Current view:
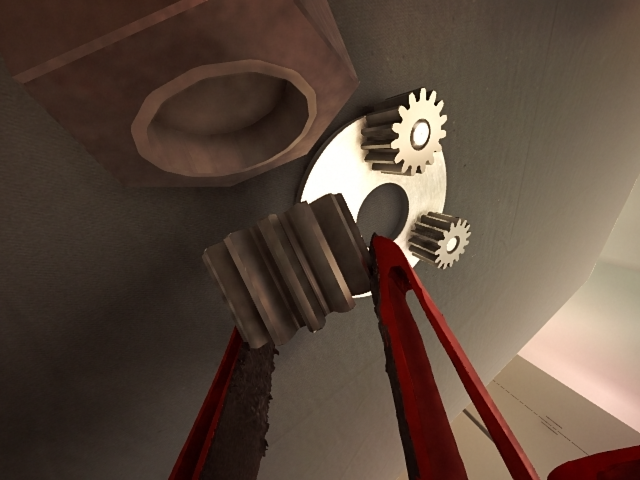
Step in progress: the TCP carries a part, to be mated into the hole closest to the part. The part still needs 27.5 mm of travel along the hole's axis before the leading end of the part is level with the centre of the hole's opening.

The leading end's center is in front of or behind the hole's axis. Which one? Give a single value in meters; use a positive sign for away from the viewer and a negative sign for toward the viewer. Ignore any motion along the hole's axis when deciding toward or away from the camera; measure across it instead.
-0.0001
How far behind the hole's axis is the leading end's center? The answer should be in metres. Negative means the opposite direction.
-0.0001
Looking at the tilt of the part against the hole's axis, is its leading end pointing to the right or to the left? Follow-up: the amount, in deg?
left, 3°
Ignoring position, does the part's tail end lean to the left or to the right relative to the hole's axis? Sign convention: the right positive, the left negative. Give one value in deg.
3
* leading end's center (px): (276, 224)
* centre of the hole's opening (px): (239, 137)
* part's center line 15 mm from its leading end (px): (297, 269)
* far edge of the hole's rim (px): (251, 166)
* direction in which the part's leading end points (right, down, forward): [-0.42, -0.90, -0.04]
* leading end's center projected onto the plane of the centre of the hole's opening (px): (239, 137)
